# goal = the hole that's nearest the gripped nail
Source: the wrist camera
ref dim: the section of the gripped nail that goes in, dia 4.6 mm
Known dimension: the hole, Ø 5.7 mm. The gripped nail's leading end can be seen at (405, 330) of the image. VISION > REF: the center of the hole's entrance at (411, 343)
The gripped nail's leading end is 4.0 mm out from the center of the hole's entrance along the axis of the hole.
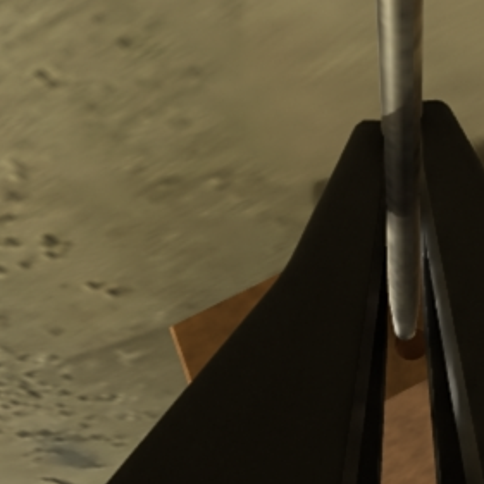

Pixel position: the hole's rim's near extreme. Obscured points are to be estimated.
(416, 359)

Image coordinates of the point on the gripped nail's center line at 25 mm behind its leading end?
(403, 259)

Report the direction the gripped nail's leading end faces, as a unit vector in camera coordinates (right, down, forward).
[0.10, 0.65, 0.75]

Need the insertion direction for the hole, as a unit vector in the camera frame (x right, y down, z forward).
[0.24, 0.75, 0.62]

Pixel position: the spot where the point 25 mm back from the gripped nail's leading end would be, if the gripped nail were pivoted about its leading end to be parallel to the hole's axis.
(376, 236)

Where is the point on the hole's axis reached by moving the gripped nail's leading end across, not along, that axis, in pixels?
(407, 330)

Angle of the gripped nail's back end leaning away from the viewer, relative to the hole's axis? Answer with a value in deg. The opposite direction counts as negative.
-11

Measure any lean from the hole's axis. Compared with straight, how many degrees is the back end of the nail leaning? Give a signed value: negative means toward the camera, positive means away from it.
-11°

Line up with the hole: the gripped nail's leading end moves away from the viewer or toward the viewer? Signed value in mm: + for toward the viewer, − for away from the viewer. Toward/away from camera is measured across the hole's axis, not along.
0

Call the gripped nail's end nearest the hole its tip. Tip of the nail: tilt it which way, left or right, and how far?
6° to the right

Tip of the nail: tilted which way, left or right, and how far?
6° to the left
